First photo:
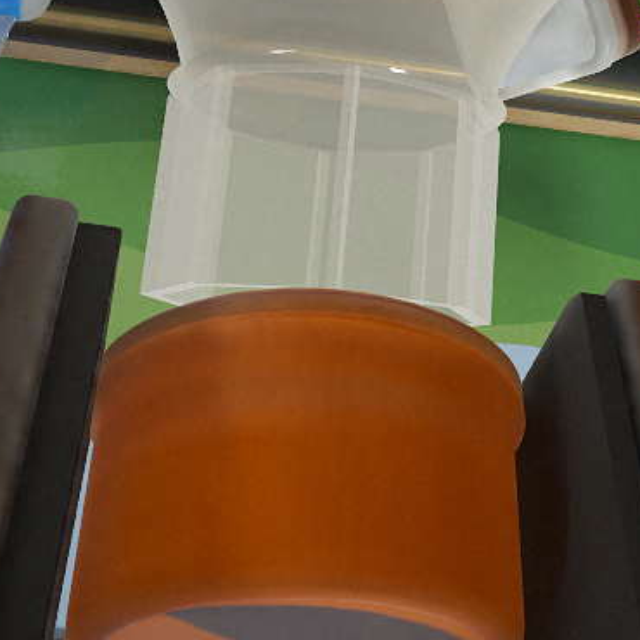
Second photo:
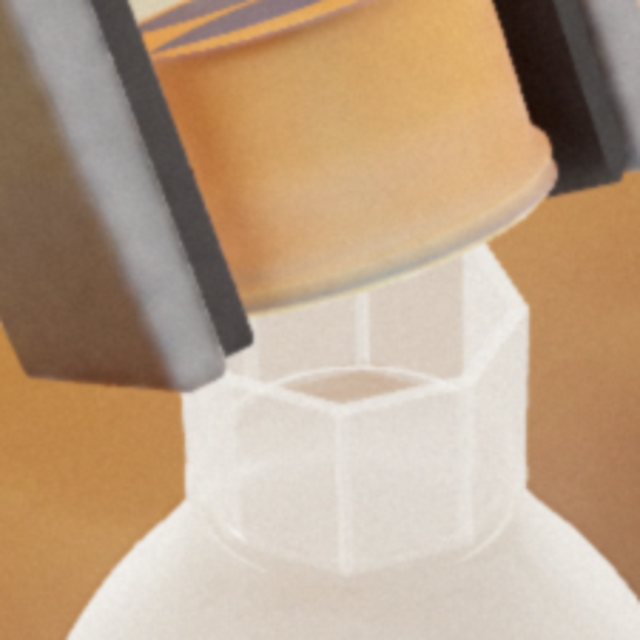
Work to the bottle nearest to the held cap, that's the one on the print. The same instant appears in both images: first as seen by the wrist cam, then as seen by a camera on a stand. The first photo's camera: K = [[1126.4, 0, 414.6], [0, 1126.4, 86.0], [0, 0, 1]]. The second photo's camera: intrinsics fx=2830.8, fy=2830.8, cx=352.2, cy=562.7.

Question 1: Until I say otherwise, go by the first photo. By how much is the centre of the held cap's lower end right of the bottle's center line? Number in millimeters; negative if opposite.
0.0

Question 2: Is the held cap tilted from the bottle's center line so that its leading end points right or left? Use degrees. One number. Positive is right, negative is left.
-3

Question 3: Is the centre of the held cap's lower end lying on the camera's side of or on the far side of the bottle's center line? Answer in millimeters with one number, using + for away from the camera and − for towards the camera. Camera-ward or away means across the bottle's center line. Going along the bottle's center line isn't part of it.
0.5

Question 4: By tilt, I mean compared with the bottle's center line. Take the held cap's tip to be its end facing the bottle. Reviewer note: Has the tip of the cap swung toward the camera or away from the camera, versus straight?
The tip has swung 24° away from the camera.

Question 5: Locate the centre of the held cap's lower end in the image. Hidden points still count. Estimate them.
[309, 396]

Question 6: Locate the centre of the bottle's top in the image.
[318, 311]

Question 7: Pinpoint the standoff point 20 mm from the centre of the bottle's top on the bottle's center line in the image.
[292, 577]

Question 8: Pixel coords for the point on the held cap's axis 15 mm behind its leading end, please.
[300, 591]

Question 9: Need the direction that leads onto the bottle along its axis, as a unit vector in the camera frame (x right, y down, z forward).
[0.07, -0.95, 0.31]

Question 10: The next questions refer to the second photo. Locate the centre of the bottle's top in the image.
[350, 303]

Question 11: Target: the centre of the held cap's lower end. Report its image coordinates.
[351, 238]

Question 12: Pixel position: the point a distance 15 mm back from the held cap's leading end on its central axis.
[295, 57]

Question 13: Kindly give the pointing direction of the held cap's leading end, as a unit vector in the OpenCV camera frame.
[0.29, 0.89, 0.36]

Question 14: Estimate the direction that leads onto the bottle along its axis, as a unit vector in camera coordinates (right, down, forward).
[0.03, 0.75, 0.66]

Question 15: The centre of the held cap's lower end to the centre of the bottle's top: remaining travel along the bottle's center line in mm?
6.7 mm

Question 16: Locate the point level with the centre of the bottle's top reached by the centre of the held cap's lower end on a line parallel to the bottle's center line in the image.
[354, 306]

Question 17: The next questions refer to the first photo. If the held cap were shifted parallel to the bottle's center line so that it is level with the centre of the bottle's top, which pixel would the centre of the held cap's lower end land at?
[317, 311]
